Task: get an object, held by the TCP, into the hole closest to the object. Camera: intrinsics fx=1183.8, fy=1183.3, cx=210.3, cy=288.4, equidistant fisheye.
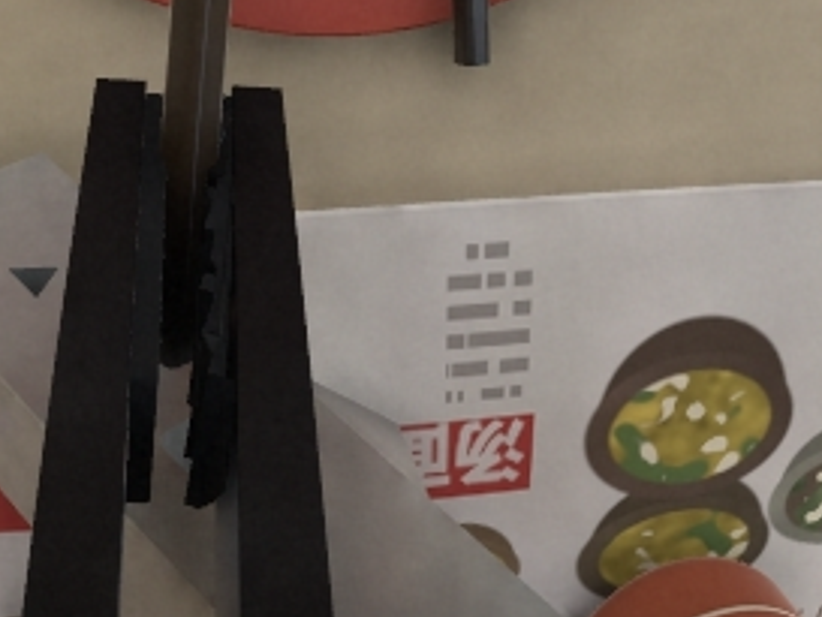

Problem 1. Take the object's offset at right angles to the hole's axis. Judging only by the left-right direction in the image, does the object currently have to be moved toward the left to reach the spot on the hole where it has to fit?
No

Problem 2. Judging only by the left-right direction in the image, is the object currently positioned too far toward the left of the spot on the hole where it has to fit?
Yes

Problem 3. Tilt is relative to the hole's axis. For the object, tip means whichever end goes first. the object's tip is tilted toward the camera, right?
yes

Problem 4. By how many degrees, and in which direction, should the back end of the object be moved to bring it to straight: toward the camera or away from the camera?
7.5°, toward the camera

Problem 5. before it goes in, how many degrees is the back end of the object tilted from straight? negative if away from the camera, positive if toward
-7.5°

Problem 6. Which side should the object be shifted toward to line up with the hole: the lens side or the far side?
the lens side

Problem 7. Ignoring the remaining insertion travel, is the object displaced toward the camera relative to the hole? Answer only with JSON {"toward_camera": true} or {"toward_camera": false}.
{"toward_camera": false}

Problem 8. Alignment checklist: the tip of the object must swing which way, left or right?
left
